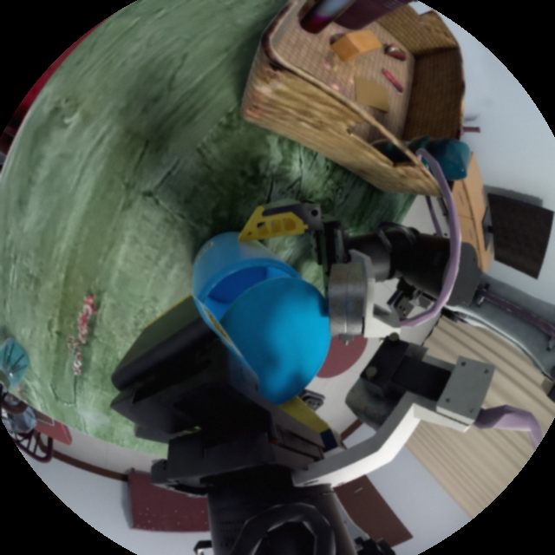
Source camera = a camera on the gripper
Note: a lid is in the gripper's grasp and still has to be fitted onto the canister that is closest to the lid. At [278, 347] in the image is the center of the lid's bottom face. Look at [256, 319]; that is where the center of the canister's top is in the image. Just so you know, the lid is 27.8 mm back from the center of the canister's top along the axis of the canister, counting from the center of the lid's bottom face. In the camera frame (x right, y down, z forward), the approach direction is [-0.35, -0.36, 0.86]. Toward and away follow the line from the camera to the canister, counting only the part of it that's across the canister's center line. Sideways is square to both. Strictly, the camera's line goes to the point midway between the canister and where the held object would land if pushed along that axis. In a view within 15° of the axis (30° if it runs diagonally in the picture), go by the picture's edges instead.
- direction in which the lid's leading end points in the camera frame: [-0.57, -0.12, 0.81]
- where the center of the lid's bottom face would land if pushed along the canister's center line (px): [266, 326]

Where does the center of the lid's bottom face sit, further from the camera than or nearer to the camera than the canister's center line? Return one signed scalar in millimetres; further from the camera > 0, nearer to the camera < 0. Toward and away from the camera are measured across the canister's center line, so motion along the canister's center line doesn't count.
11.2

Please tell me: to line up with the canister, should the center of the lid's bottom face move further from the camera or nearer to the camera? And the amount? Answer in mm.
nearer, 11.2 mm

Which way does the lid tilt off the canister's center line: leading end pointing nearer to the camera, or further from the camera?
further

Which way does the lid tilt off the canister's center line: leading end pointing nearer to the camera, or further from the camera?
further

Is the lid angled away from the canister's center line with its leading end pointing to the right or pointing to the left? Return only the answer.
left

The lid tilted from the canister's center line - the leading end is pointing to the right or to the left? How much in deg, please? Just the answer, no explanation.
left, 18°
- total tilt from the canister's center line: 19°
